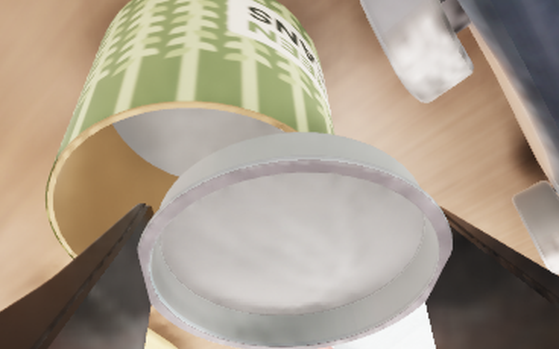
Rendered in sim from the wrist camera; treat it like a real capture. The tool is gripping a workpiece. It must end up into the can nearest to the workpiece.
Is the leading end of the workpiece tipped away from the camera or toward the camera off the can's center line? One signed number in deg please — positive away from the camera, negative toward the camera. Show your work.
Leading end at [291, 240]
10 mm back along its center line: [295, 276]
If it were straight, that would be at [295, 276]
The difference has a component of 0.3 px away from the camera
At about 2.87 px/mm, that's 0.3 / 2.87 = 0.1 mm
Its tail end leans asin(0.1 / 10) = 1° that way, so its leading end points toward the camera
Answer: -1
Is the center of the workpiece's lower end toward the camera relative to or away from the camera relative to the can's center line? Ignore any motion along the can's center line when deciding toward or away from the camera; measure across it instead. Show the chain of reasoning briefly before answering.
Leading end at [291, 240], can at [203, 229]
Gap along the axis ≈ 1.3 mm
Pushed straight in, it lands at [291, 235]
Its miss has a component of 8.2 px away from the camera
Scale that way ≈ 3.03 px/mm
Offset = 8.2 / 3.03 = 2.7 mm
Answer: away
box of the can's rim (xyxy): [53, 109, 342, 305]
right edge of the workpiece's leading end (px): [422, 238]
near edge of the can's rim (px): [187, 107]
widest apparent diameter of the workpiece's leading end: 272 px
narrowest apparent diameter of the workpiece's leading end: 179 px
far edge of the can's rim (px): [213, 306]
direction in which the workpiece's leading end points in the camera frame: [-0.05, -0.78, 0.63]
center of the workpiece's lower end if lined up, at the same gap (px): [203, 234]
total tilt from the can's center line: 1 degree
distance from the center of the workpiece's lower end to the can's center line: 19.4 mm
